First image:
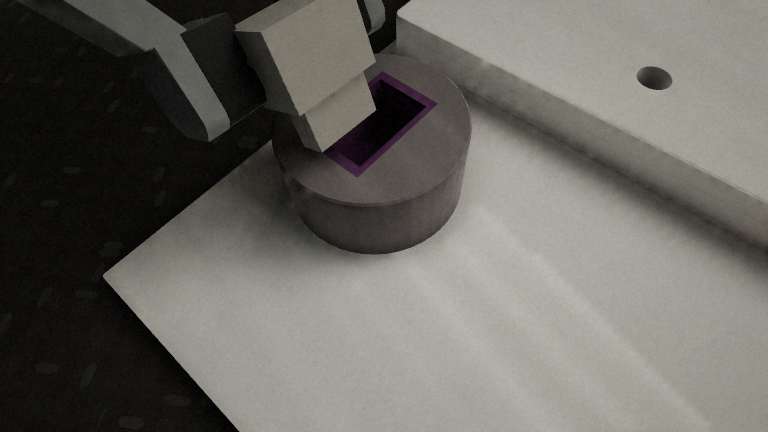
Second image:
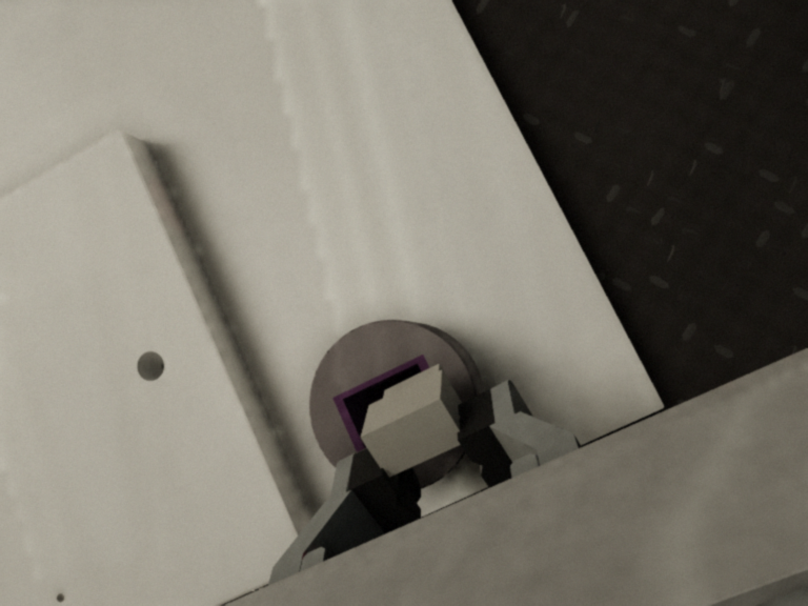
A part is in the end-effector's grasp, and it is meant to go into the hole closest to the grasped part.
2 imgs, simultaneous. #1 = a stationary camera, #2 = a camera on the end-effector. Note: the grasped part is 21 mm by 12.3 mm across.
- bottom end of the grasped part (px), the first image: (338, 127)
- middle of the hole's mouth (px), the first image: (370, 120)
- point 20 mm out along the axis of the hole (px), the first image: (364, 50)
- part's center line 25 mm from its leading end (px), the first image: (289, 9)
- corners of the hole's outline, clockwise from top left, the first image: (313, 134), (380, 79), (426, 106), (359, 166)
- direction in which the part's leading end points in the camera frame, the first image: [0.29, 0.73, 0.62]
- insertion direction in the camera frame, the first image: [0.04, 0.51, 0.86]
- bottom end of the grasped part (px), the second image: (419, 389)
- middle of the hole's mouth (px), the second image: (390, 406)
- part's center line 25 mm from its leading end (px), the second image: (413, 437)
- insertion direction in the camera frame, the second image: [0.20, 0.06, 0.98]
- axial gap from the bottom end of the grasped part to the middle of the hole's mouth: 7 mm
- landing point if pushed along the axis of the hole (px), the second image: (423, 387)
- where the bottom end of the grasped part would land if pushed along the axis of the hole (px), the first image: (342, 148)
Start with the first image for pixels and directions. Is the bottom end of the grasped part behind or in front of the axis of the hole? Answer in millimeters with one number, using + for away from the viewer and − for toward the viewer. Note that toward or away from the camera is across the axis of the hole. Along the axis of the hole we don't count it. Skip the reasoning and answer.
-7
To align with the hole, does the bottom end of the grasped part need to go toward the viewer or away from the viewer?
away
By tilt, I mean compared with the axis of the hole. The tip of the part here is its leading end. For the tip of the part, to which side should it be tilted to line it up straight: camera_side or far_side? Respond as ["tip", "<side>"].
["tip", "far_side"]
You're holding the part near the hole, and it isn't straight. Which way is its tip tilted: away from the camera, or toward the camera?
toward
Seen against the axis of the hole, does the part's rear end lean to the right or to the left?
left
